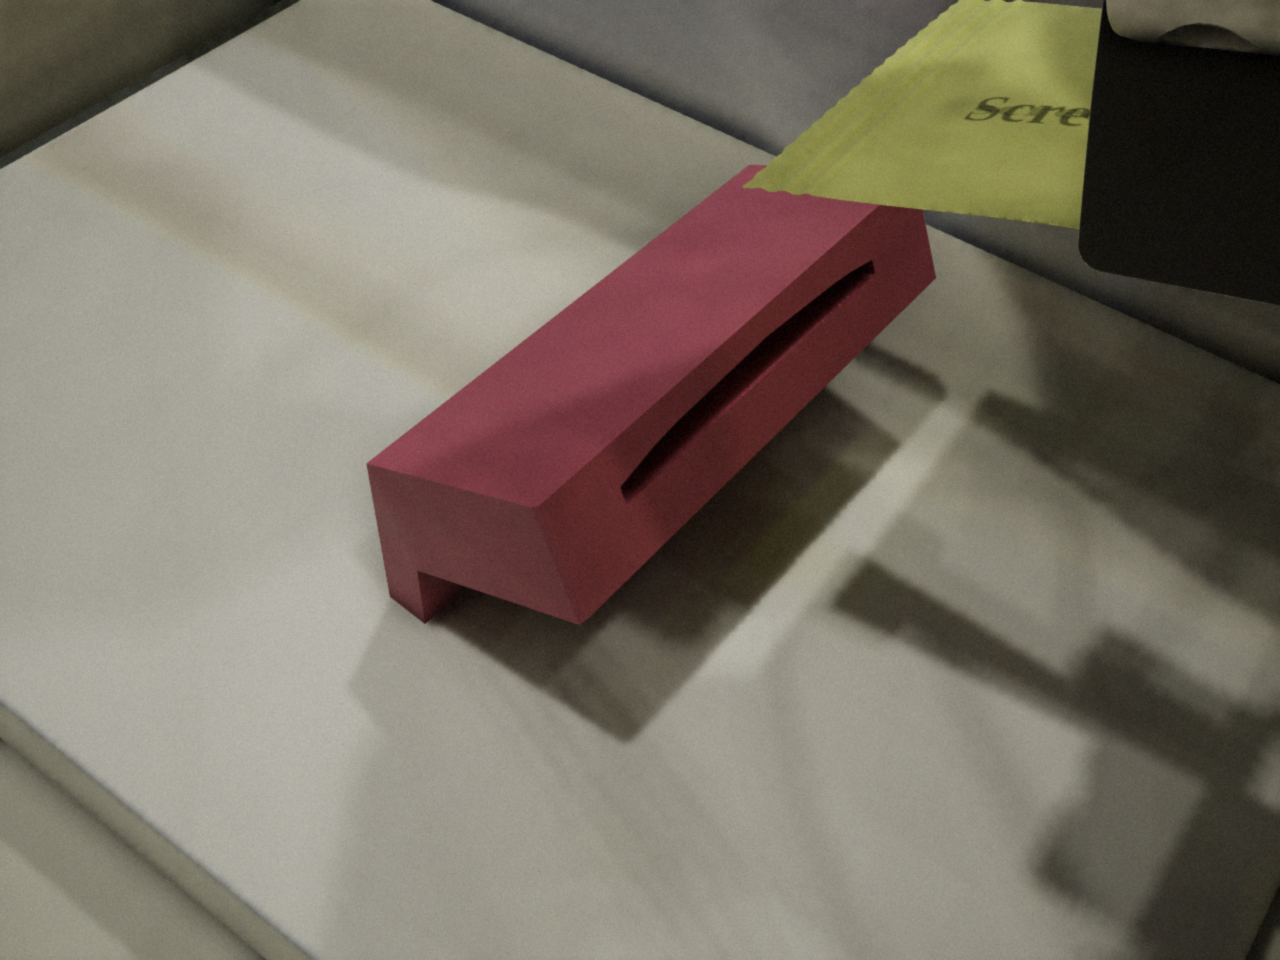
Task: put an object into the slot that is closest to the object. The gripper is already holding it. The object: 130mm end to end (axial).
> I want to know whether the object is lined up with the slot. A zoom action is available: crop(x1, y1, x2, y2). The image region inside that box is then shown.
crop(440, 0, 1170, 730)
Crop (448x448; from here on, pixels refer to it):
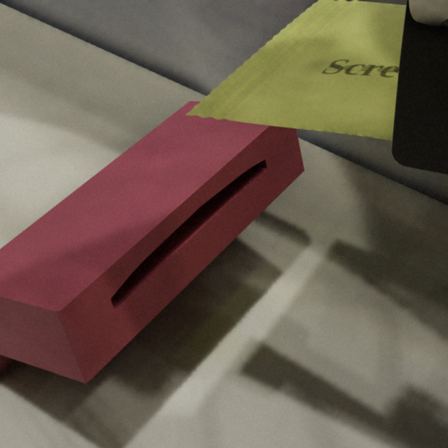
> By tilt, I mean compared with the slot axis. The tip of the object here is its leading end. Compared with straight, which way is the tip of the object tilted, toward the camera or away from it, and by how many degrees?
Toward the camera, 8°
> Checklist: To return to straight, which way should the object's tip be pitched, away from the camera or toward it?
The tip should be pitched 8° away from the camera.
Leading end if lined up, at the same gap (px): x=250, y=231
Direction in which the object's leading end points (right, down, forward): [-0.81, -0.26, 0.53]
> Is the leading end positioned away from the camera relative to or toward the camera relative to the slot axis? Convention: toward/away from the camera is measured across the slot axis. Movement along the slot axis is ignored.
Toward
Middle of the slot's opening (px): x=194, y=223
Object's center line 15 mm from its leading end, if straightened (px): x=321, y=48
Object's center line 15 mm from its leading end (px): x=325, y=58
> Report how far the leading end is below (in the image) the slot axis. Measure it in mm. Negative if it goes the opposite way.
-38.2
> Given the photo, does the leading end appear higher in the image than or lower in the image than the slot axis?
Higher
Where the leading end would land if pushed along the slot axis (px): x=198, y=51
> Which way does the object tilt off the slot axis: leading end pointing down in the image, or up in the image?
Up
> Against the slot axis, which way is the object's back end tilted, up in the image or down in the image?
Down
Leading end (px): x=258, y=50
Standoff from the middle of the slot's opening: 15.6 mm
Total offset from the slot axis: 38.4 mm
